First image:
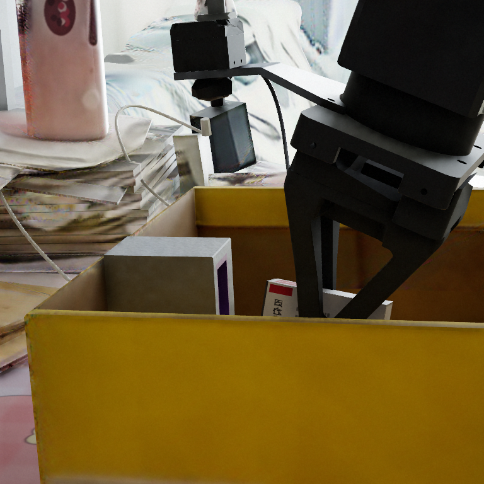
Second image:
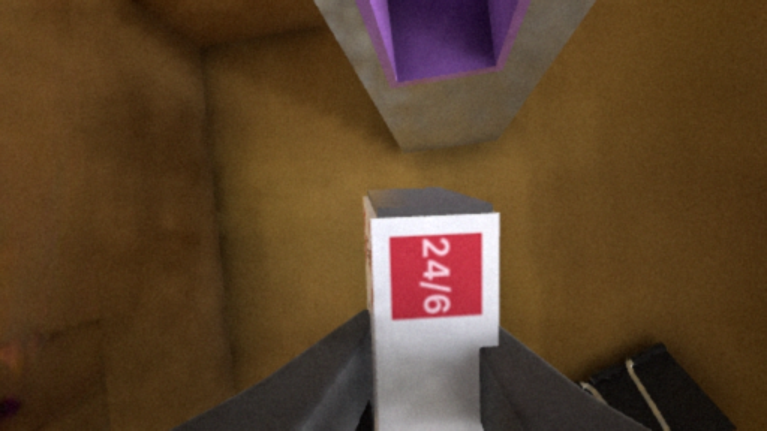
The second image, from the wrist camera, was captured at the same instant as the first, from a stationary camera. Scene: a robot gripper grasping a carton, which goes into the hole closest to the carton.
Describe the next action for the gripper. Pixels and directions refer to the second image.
Swing the carton's tail end 6° right and 8° closer to the camera, pivoting on its leading end. Turn it 12° counterclockwise, as seen from its tail end. Shift the carton 7 mm right and 4 mm closer to the camera. Then slide it straight in.
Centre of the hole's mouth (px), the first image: x=223, y=297
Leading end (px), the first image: x=265, y=310
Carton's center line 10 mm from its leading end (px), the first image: x=287, y=315
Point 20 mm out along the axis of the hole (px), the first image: x=267, y=298
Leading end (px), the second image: x=416, y=195
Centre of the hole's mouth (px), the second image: x=446, y=36
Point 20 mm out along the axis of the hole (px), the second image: x=464, y=182
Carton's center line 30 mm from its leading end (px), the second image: x=420, y=389
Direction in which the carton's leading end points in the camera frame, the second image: [-0.03, -0.99, -0.13]
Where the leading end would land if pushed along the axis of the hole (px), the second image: x=398, y=55
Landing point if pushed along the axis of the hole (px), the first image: x=220, y=309
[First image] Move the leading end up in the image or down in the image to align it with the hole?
Up
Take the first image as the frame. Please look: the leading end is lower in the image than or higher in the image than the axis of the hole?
Lower
